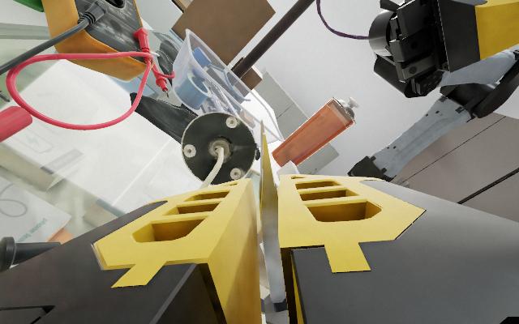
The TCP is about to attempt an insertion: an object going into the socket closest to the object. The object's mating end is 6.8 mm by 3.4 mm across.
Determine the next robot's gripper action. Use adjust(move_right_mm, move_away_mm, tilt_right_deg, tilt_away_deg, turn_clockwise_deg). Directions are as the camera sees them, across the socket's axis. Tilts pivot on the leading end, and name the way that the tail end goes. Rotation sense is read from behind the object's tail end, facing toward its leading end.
adjust(1.6, -2.0, -9, 8, -2)
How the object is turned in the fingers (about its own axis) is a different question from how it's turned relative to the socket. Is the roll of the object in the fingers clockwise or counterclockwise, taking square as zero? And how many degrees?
Counterclockwise, 4°
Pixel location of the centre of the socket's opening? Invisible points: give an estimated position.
(283, 304)
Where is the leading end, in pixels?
(277, 299)
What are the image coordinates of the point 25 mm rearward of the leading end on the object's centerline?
(274, 264)
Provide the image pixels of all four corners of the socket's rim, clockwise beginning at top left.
(273, 301), (291, 296), (293, 308), (274, 312)
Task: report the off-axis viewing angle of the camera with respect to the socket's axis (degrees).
35°
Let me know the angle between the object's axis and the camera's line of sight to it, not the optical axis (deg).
29°
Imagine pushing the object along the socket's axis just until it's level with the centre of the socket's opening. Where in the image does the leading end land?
(278, 302)
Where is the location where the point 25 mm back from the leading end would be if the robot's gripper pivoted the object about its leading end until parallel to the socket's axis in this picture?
(263, 261)
